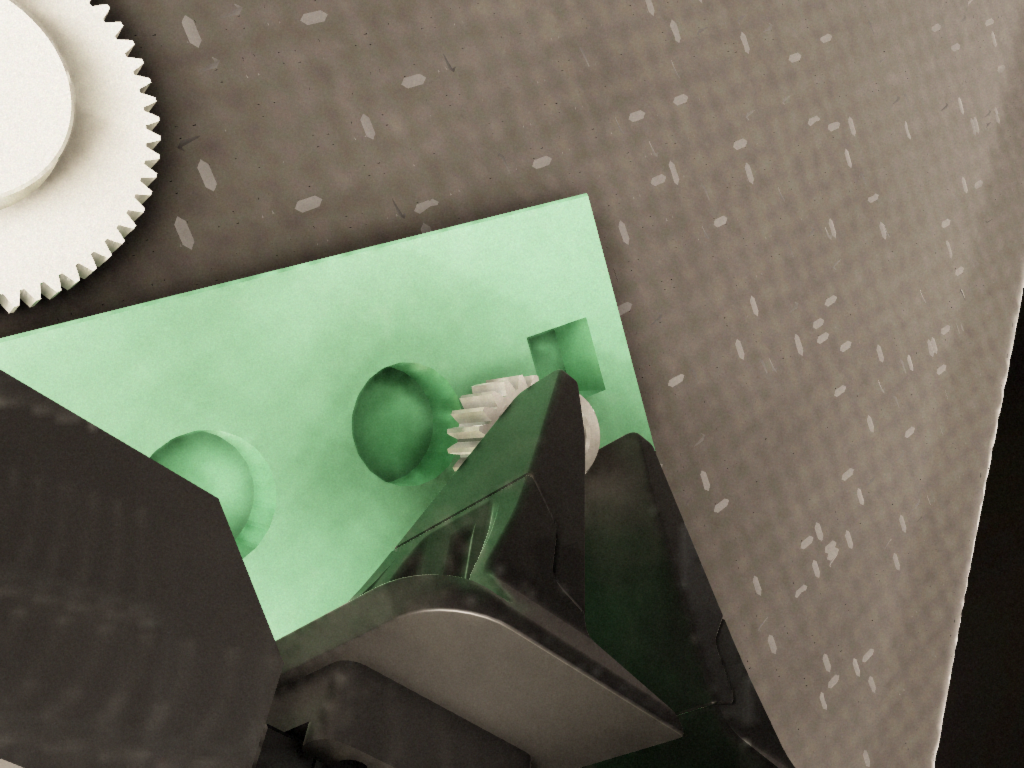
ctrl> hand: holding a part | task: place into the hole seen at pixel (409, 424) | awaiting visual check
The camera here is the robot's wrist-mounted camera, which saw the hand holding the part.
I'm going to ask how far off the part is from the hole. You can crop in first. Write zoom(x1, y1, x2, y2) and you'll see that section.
zoom(320, 260, 700, 640)
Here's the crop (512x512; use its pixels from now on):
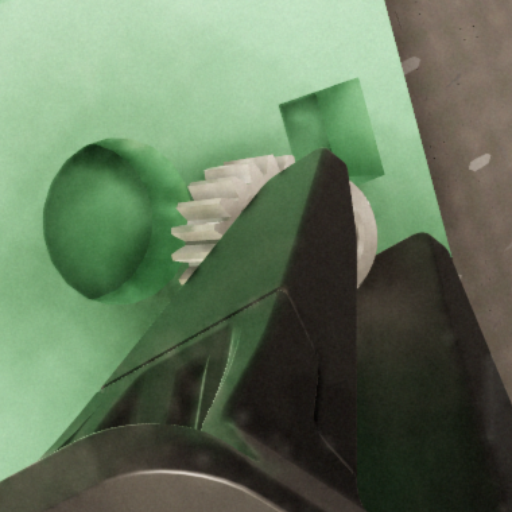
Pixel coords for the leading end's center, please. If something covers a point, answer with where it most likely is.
(239, 242)
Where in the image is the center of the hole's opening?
(120, 221)
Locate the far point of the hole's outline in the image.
(192, 222)
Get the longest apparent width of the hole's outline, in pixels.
167
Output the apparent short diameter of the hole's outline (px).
149
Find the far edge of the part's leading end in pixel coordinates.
(303, 242)
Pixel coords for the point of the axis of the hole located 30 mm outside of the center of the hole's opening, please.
(234, 220)
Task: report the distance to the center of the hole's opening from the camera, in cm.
17.2 cm
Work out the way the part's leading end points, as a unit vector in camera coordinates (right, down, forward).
[-0.59, 0.09, 0.80]
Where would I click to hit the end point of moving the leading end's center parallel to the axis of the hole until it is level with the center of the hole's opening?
(205, 241)
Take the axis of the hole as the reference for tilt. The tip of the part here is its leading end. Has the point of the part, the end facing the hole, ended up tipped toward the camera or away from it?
Toward the camera
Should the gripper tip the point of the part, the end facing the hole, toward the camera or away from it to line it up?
Away from it
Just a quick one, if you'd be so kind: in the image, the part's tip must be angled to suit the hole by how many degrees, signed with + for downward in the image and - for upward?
-2.9°
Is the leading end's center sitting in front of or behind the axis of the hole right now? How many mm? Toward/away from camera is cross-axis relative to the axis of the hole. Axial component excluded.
14 mm behind
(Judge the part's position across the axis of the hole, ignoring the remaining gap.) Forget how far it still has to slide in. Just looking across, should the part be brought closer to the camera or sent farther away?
closer
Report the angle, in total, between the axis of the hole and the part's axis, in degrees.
4.2
